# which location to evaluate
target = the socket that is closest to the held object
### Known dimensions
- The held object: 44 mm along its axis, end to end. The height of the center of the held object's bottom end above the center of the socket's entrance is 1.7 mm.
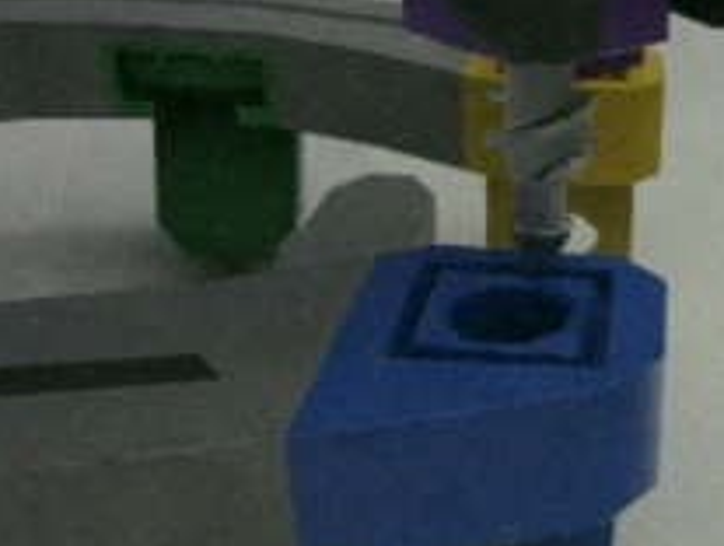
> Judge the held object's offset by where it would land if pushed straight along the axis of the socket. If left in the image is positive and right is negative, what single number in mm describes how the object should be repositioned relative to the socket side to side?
+3.5 mm
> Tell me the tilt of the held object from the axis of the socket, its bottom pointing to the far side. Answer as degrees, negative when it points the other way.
-2.3
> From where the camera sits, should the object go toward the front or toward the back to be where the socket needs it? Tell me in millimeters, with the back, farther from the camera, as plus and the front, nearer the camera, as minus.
-10.8 mm
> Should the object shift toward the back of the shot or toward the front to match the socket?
Toward the front
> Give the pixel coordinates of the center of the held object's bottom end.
[541, 246]
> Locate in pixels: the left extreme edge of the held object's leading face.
[511, 246]
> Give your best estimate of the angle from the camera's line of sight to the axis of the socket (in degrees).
61.1°
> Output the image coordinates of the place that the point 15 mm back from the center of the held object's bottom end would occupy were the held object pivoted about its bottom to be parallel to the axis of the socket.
[542, 114]
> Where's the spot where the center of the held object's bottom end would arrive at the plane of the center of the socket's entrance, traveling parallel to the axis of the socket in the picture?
[541, 260]
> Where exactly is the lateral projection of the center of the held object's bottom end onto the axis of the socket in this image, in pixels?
[506, 293]
